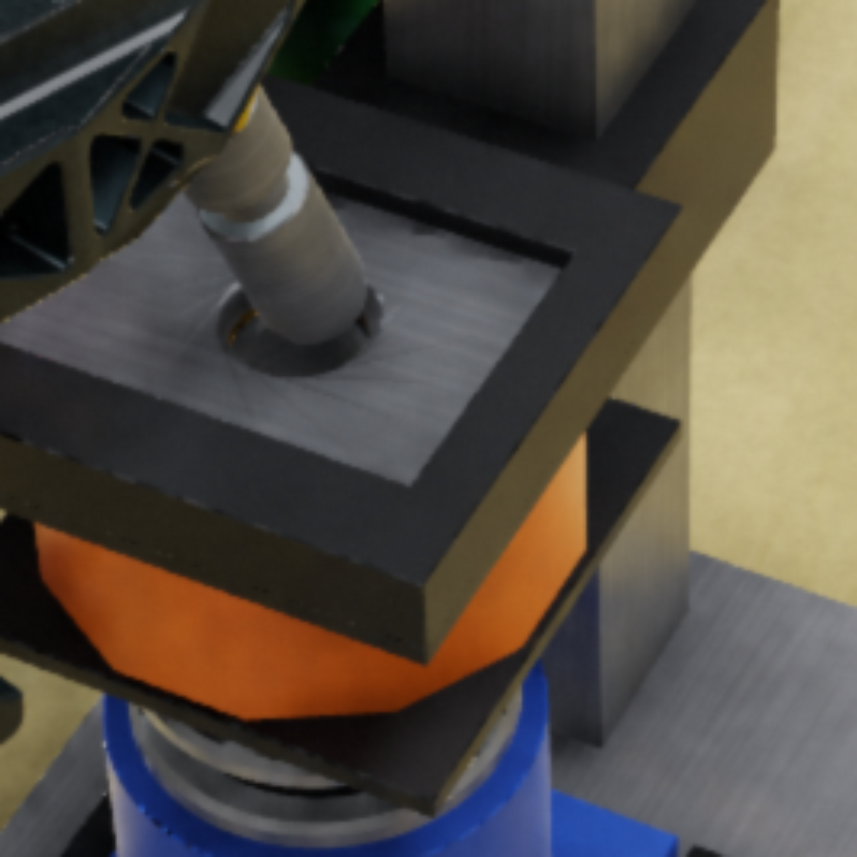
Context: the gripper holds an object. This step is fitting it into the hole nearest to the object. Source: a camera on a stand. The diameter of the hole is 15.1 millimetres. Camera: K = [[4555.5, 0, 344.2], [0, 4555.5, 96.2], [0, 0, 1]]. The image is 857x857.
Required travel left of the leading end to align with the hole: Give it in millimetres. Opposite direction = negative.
2
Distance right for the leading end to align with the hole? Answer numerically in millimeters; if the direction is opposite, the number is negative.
-2
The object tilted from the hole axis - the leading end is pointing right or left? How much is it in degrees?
Right, 17°
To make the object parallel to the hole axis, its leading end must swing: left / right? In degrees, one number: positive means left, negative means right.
17
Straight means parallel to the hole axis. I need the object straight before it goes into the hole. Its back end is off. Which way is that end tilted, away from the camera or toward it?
Toward the camera.
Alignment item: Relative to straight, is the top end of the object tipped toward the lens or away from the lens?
The top end is tipped 9° toward the lens.
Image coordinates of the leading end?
(320, 304)
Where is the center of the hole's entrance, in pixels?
(297, 318)
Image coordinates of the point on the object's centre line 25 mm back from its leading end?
(235, 163)
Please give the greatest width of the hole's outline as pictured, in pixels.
157 px
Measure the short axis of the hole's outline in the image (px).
108 px
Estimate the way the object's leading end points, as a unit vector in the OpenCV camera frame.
[0.33, 0.59, 0.73]
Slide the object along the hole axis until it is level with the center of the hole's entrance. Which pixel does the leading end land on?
(321, 320)
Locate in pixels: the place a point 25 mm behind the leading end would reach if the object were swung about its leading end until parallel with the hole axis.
(308, 123)
